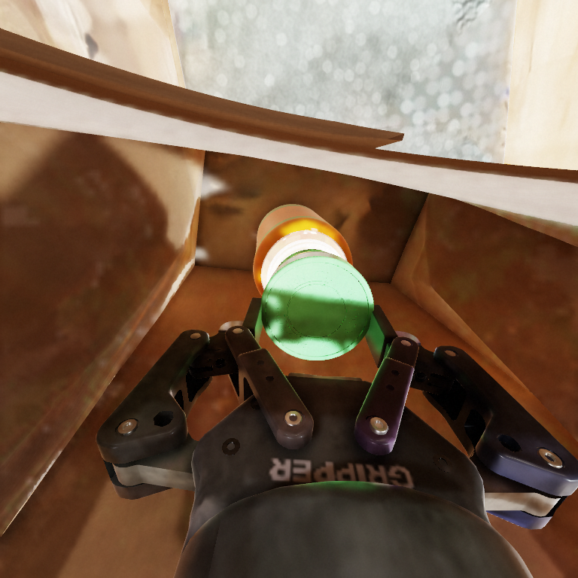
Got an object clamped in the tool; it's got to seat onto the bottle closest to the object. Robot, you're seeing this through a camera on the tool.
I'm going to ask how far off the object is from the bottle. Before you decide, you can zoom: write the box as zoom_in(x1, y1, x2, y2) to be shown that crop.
zoom_in(230, 180, 390, 340)
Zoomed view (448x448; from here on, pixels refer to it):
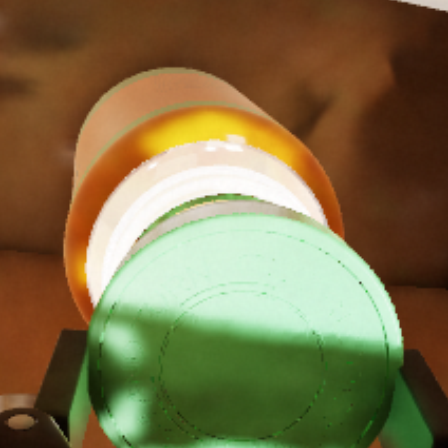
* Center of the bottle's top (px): (225, 304)
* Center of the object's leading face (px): (237, 339)
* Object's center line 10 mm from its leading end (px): (239, 354)
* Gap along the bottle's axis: 19.1 mm
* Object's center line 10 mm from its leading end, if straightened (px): (244, 358)
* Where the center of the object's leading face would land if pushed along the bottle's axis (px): (226, 307)

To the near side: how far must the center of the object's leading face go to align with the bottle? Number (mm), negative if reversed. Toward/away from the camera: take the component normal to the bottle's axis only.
0.8

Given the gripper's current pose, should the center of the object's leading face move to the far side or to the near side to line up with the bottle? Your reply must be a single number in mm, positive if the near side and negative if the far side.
0.8

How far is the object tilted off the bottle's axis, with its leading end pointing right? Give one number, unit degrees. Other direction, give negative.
4

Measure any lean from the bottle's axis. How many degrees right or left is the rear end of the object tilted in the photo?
4° left.

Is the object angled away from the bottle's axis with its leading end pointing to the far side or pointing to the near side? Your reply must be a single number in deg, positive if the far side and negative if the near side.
7

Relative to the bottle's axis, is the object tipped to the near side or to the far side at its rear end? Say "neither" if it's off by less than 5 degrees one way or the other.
Near side
